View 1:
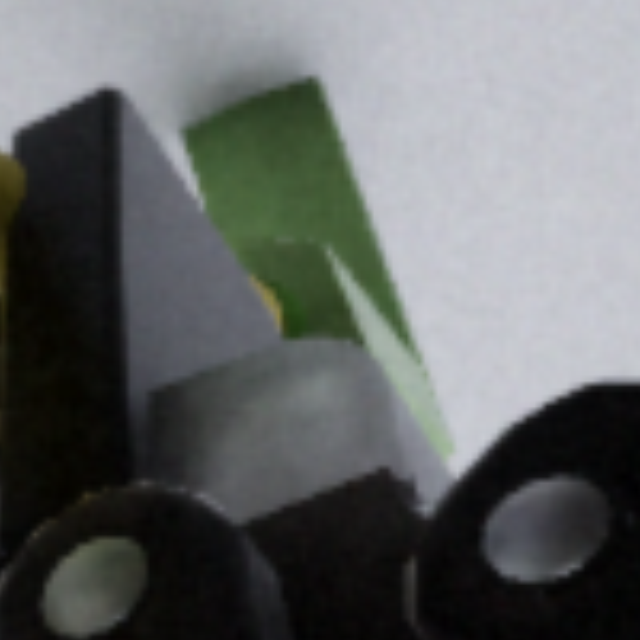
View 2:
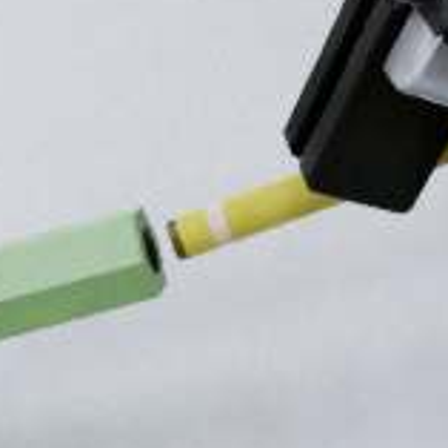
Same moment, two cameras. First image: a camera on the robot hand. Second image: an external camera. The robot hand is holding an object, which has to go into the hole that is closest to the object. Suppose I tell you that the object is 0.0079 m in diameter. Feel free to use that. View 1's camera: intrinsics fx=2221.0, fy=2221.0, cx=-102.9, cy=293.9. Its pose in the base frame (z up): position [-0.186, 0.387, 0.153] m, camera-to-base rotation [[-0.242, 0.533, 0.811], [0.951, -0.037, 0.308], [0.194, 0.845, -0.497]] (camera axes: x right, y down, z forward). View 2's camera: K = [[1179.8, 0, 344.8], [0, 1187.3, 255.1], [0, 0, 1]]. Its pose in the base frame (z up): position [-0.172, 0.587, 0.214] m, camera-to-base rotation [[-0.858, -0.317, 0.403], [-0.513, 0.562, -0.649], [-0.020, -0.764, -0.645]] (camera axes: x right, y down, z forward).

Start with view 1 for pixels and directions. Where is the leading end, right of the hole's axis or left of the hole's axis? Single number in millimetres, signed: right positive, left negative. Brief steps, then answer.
Leading end at (238, 329), hole at (251, 335)
Gap along the axis ≈ 4.2 mm
Pushed straight in, it lands at (249, 340)
Its miss has a component of 1.7 px left
Scale that way ≈ 13.08 px/mm
Offset = 1.7 / 13.08 = 0.1 mm
Final answer: -0.1
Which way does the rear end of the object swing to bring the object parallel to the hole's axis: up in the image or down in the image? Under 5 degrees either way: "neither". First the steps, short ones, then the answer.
Leading end at (238, 329)
10 mm back along its center line: (191, 309)
If it were straight, that would be at (208, 302)
The difference has a component of 5.4 px down in the image
At about 13.93 px/mm, that's 5.4 / 13.93 = 0.4 mm
Its rear end leans asin(0.4 / 10) = 2° that way, so its leading end points up in the image
Final answer: neither
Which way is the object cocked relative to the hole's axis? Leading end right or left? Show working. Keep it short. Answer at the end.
Leading end at (238, 329)
10 mm back along its center line: (191, 309)
If it were straight, that would be at (208, 302)
The difference has a component of 17.4 px left
At about 14.05 px/mm, that's 17.4 / 14.05 = 1.2 mm
Its rear end leans asin(1.2 / 10) = 7° that way, so its leading end points right
Final answer: Right
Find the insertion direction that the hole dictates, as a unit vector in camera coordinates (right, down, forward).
[0.35, 0.20, 0.92]
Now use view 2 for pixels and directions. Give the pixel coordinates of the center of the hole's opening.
(151, 250)
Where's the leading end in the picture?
(172, 242)
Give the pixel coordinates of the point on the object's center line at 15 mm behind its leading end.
(250, 213)
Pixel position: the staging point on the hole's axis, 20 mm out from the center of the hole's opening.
(256, 221)
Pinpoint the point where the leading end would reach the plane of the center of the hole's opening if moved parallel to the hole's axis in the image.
(150, 248)
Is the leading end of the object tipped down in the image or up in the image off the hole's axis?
Down
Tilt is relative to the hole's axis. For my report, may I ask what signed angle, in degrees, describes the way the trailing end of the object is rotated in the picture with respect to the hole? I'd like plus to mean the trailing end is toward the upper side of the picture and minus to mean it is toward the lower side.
+5°
